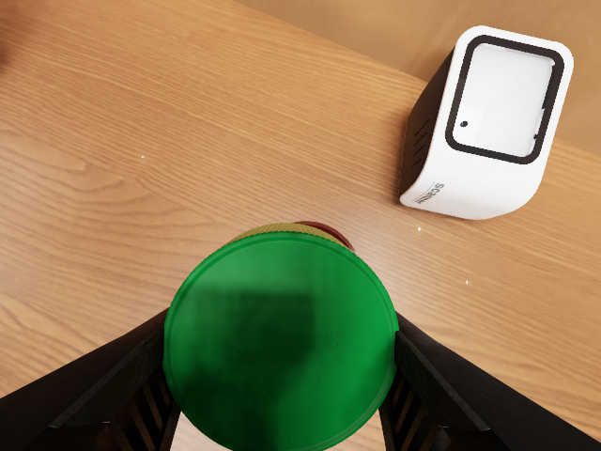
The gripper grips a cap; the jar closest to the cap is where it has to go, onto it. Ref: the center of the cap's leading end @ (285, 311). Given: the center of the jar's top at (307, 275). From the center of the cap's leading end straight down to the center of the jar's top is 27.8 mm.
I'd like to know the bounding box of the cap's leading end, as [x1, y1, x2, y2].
[194, 222, 372, 394]
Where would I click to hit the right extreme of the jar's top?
(362, 275)
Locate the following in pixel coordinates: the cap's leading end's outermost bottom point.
(284, 394)
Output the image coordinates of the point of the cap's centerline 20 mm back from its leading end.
(284, 341)
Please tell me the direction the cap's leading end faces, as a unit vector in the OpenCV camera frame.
[-0.05, -0.08, 1.00]
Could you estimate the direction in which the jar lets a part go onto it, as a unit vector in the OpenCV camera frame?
[-0.06, 0.25, 0.97]
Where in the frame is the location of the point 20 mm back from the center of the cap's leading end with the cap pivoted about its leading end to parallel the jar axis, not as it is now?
(285, 318)
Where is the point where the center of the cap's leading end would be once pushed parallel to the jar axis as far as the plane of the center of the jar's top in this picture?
(285, 305)
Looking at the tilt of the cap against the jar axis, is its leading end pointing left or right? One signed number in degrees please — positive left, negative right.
-1
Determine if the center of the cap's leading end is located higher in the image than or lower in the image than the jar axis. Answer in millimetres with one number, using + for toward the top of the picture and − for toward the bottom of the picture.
-15
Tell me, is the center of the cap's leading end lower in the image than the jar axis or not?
yes
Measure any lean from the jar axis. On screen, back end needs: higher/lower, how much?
Higher, 19°
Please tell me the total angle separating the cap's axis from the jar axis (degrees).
19°
